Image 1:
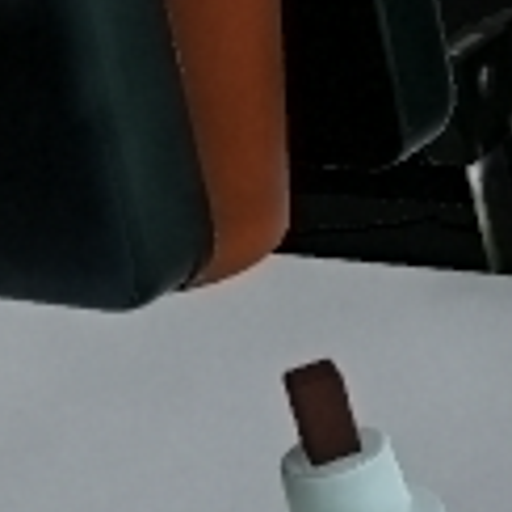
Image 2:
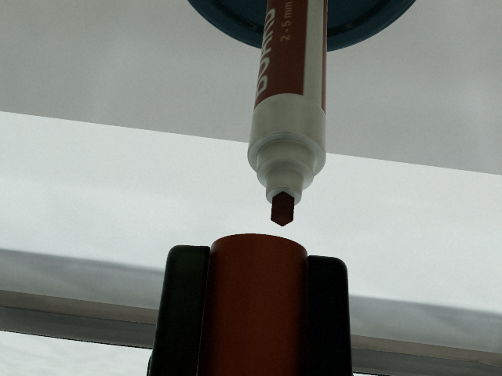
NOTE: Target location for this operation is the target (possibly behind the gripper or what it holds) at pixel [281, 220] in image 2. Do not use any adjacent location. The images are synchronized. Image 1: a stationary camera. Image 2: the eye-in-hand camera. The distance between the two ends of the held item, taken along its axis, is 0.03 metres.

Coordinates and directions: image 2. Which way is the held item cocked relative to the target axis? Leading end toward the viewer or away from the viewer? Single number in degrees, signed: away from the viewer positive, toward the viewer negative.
-13
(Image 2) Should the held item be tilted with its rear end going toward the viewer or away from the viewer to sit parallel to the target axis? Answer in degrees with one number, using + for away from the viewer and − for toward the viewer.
-13
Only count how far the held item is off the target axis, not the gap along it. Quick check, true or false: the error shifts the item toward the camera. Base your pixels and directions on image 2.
True
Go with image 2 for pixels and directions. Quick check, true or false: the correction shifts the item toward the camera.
False
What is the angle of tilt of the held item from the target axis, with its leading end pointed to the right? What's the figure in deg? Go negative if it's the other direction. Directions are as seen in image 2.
-1
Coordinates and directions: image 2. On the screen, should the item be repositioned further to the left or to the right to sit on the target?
It should be repositioned further to the right.
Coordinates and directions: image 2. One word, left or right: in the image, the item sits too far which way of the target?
left
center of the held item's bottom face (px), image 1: [153, 234]
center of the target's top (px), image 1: [310, 371]
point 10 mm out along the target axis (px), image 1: [272, 236]
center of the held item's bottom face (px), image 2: [259, 250]
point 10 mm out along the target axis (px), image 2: [278, 262]
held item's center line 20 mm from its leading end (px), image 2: [251, 360]
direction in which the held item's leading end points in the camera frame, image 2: [0.07, -0.90, 0.43]
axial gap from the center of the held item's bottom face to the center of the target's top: 11.8 mm
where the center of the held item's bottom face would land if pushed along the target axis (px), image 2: [264, 200]
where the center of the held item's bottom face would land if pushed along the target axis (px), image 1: [201, 392]
